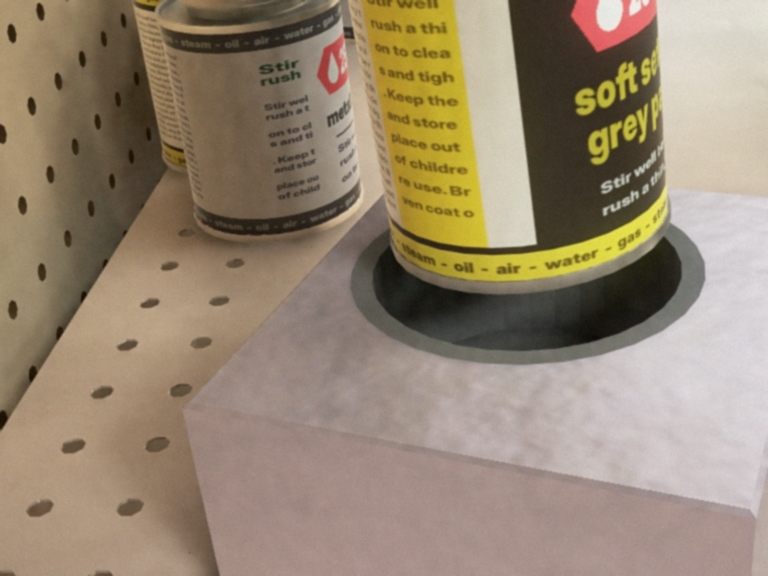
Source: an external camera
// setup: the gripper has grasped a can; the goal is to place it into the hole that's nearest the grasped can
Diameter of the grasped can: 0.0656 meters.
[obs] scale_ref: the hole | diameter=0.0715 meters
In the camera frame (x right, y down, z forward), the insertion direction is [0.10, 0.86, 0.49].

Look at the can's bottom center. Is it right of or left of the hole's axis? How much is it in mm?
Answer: 1.3 mm right
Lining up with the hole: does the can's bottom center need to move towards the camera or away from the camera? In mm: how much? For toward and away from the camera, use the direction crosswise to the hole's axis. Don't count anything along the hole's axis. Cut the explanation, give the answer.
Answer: 6.3 mm towards
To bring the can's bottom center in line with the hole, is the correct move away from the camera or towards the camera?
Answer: towards
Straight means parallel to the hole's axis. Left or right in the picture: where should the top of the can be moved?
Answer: Right
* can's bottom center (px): (528, 223)
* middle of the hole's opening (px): (524, 266)
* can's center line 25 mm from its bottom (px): (516, 124)
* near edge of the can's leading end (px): (531, 293)
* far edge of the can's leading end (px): (525, 166)
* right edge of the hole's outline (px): (681, 260)
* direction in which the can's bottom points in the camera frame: [0.17, 0.86, 0.48]
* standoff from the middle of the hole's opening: 8.3 mm
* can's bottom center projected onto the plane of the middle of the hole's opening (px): (529, 253)
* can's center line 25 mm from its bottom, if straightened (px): (524, 123)
